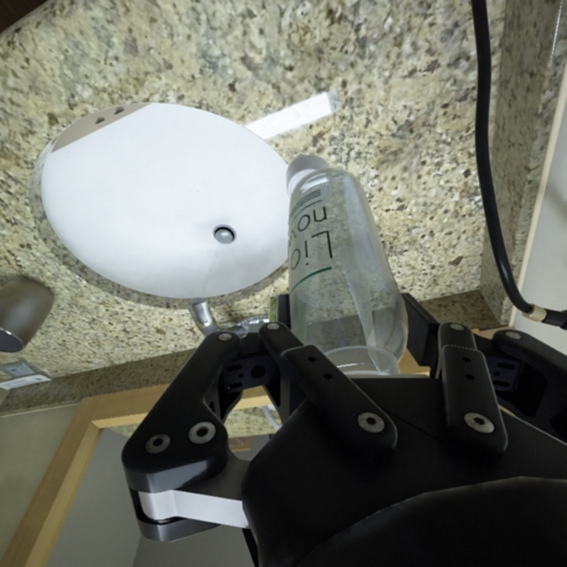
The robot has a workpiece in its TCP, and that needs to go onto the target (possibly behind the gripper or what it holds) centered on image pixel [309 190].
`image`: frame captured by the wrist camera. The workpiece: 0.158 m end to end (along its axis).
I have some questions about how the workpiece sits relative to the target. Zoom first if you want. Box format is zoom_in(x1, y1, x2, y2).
zoom_in(180, 100, 400, 320)
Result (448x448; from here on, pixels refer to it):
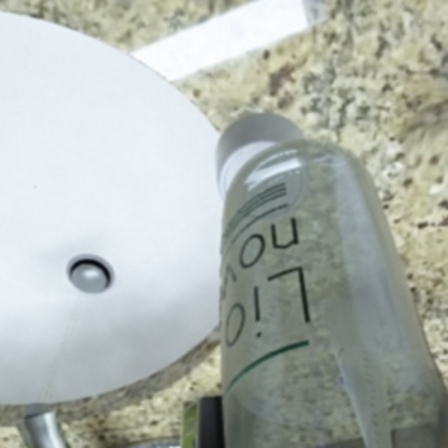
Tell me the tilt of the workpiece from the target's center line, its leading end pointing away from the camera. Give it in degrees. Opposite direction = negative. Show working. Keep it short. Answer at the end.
If it were straight, the workpiece would be seen about 31° from end-on
It's seen about 35° from end-on
Its back end leans 35 - 31 = 4° farther from the camera, so its leading end points closer to the camera
Final answer: -4
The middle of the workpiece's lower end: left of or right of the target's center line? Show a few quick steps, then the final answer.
Leading end at (298, 205), target at (263, 184)
Gap along the axis ≈ 5.5 mm
Pushed straight on, it lands at (297, 198)
Its miss has a component of 32.4 px right
Scale that way ≈ 2.73 px/mm
Offset = 32.4 / 2.73 = 11.9 mm
Final answer: right
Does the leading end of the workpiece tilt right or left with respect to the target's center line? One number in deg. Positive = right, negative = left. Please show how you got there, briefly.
Leading end at (298, 205)
50 mm back along its center line: (312, 298)
If it were straight, that would be at (309, 289)
The difference has a component of 2.1 px right
At about 3.25 px/mm, that's 2.1 / 3.25 = 0.6 mm
Its back end leans asin(0.6 / 50) = 1° that way, so its leading end points left
Final answer: -1
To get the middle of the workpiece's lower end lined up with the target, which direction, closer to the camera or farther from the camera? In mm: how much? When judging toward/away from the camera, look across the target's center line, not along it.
closer, 7.7 mm
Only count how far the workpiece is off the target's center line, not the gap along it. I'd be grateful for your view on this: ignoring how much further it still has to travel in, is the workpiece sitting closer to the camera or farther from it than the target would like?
farther
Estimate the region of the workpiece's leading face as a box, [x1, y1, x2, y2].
[224, 136, 373, 263]
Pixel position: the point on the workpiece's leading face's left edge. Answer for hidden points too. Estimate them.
(225, 216)
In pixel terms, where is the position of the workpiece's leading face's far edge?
(302, 263)
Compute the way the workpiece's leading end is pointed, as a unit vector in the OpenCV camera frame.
[0.00, -0.76, 0.65]
